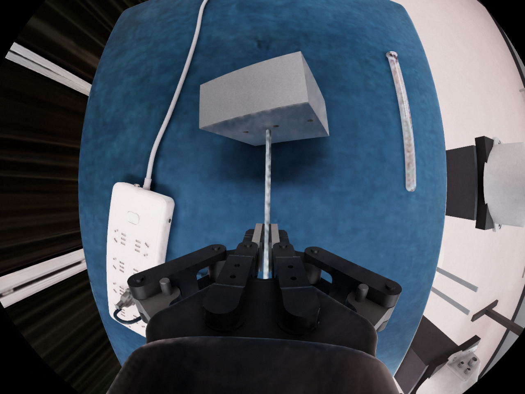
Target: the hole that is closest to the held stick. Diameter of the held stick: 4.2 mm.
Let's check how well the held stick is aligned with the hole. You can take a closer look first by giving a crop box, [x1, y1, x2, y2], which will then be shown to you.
[220, 110, 320, 210]
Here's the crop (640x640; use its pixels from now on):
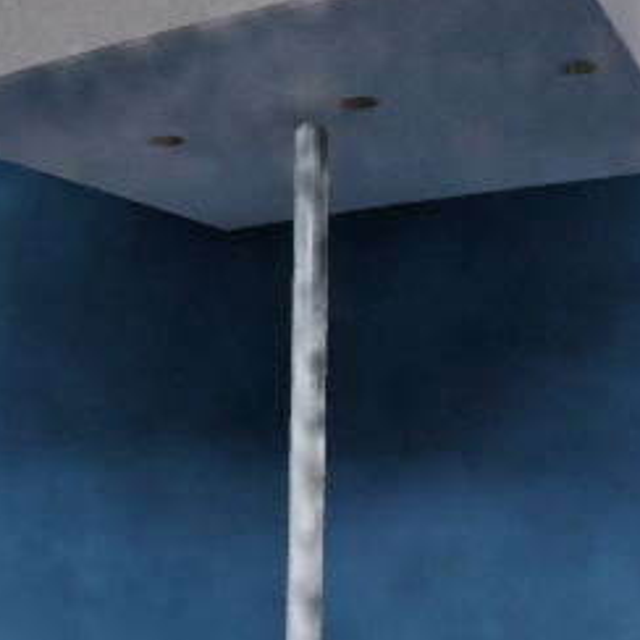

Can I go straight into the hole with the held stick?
Not yet. Tilt the held stick's back end 4.2 degrees right and 3.6 degrees away from the camera, pivoting on its leading end. Move the held stick 0.60 cm right and 0.30 cm toward the camera. Then guide it straight in.

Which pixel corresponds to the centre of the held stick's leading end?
(312,125)

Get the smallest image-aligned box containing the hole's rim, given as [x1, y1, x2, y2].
[336, 96, 379, 109]

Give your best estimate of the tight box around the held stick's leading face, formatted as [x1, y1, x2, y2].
[296, 120, 328, 131]

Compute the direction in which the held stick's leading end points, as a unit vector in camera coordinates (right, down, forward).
[0.02, -1.00, 0.01]

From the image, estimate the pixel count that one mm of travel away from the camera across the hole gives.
2.3

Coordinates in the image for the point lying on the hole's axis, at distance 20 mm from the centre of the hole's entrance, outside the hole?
(368,254)

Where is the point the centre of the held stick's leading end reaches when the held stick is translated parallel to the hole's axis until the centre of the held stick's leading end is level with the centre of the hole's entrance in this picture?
(311,113)

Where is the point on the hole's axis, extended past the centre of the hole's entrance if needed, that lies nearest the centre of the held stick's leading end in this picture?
(359,116)
